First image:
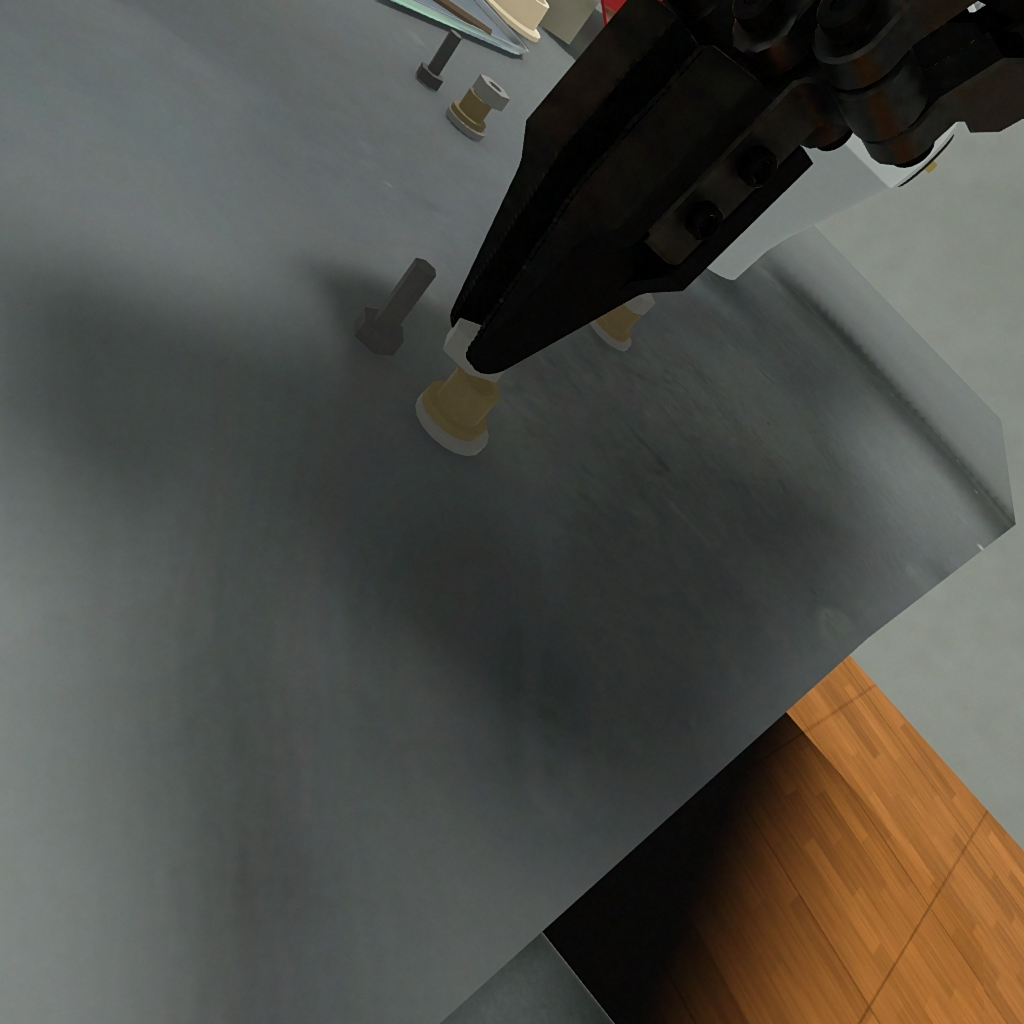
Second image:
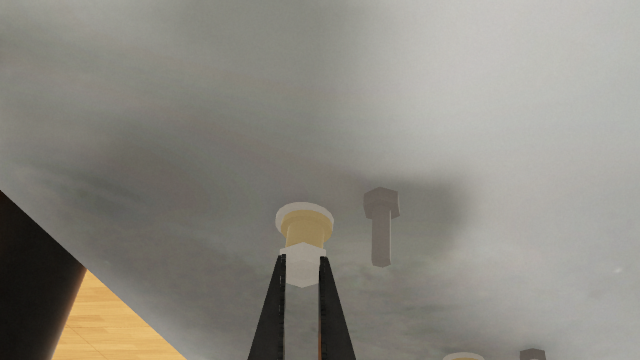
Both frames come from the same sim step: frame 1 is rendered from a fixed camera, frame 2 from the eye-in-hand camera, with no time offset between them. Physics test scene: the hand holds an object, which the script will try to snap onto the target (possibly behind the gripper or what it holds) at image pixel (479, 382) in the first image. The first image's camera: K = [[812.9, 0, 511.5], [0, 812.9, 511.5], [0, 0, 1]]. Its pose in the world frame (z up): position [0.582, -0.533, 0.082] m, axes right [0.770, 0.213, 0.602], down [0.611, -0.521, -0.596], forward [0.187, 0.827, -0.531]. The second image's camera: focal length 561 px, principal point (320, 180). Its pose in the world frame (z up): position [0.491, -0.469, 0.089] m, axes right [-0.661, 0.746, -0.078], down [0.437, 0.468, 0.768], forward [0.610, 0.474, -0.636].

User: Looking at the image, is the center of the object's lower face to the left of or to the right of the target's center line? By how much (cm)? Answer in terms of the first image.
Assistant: 0.4 cm left
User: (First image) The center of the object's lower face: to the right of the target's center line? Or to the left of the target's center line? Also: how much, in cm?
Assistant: 0.4 cm left
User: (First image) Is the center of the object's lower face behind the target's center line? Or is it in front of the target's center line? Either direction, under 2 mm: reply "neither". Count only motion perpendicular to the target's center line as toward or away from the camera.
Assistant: in front
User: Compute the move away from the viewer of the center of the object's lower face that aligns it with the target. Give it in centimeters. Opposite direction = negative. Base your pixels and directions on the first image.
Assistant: +0.3
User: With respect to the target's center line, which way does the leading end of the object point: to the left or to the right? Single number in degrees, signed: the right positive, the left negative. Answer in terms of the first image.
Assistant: +5
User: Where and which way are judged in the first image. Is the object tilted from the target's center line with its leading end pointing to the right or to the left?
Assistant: right
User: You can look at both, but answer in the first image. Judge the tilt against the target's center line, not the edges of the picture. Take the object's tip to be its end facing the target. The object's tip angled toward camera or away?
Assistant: toward
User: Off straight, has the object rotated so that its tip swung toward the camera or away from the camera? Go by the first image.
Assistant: Toward the camera
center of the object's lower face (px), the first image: (471, 358)
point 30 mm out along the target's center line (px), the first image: (582, 262)
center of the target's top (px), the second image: (303, 253)
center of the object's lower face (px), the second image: (302, 256)
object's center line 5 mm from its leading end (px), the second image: (302, 274)
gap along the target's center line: 0.4 cm
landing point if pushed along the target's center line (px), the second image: (304, 242)
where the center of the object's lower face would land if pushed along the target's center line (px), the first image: (457, 375)
